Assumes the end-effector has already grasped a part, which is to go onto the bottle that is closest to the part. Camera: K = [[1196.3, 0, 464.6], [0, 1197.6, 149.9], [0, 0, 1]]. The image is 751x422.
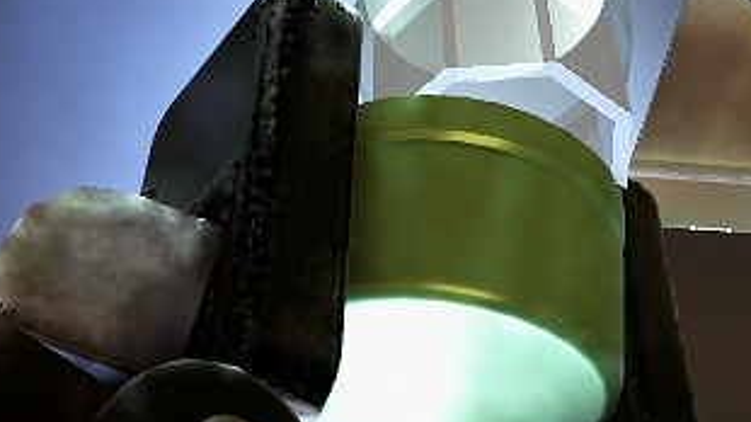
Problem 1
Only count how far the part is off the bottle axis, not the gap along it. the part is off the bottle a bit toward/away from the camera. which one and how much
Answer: toward, 0.8 mm
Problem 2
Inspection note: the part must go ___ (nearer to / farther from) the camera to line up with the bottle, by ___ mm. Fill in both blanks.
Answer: Farther from, 0.8 mm
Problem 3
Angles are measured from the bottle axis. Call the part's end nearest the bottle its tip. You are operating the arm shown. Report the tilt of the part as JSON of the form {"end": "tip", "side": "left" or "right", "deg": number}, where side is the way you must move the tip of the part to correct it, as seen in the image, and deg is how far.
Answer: {"end": "tip", "side": "left", "deg": 8}
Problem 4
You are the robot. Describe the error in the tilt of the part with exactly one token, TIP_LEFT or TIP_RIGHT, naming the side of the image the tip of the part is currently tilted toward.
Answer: TIP_RIGHT
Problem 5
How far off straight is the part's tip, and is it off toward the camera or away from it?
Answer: 7°, toward the camera
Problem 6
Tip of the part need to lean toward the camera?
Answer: No
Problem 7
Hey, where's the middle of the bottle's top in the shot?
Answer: [503, 162]
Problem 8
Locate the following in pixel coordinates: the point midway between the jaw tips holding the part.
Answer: [416, 151]
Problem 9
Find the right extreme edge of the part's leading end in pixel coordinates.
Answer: [624, 215]
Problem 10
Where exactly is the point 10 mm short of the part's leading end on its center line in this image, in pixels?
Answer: [435, 319]
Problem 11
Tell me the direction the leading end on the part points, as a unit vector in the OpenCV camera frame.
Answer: [0.08, -0.78, 0.62]
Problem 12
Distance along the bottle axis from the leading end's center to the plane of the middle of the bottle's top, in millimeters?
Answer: 5.5 mm
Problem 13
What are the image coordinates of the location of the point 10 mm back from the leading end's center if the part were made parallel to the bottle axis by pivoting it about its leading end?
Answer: [453, 309]
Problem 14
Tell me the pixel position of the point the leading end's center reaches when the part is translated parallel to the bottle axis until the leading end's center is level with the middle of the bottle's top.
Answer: [445, 159]
